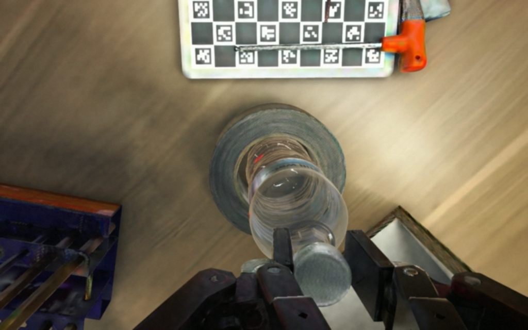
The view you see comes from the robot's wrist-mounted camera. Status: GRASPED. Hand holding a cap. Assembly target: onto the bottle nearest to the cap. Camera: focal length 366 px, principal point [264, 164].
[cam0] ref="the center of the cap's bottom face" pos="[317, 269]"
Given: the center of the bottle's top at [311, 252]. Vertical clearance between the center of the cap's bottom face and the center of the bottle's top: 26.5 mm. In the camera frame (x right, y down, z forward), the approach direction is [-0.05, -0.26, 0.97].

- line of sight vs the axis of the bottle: 30.0°
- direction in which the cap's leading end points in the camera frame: [-0.05, -0.22, 0.97]
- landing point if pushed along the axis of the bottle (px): [308, 241]
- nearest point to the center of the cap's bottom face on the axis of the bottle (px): [321, 280]

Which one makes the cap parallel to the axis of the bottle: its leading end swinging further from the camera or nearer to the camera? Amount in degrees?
2.0° nearer

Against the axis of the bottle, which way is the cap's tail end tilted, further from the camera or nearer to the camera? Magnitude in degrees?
2.0° nearer

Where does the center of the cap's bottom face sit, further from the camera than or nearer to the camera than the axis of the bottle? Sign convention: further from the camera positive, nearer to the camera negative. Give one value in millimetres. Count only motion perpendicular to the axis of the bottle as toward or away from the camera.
-6.2
